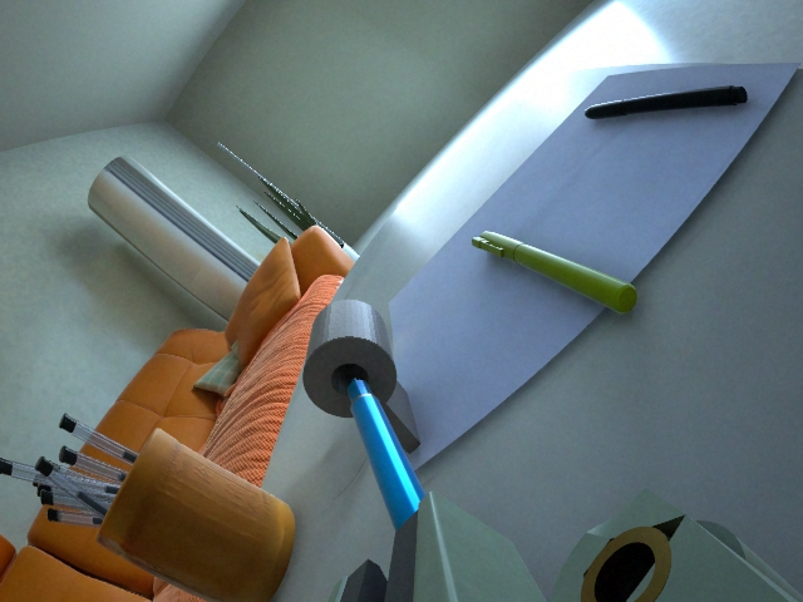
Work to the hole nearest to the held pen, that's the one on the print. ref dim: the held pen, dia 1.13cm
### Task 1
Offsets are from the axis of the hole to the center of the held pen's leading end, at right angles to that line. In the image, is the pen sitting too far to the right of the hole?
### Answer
Yes

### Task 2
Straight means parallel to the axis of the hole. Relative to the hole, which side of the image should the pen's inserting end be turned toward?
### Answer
Right

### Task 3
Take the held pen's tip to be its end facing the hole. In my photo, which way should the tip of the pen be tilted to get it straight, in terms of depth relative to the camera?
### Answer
Toward the camera

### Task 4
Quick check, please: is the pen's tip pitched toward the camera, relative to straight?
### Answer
No
